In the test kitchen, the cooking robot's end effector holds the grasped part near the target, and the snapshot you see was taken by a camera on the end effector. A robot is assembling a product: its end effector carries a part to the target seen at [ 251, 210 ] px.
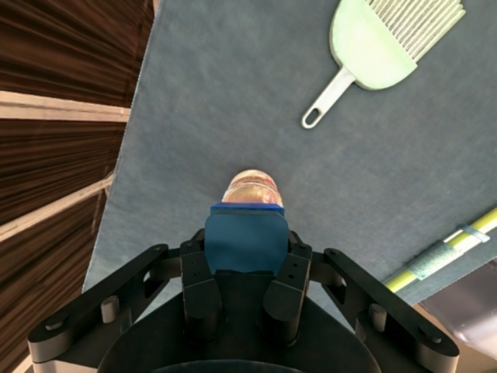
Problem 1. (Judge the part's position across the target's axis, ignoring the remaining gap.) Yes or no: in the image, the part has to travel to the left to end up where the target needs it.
No
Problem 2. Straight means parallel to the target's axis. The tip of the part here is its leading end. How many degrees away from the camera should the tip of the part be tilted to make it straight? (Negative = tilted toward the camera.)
-22.0°
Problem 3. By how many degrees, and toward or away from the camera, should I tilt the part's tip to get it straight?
22.0 degrees, toward the camera.
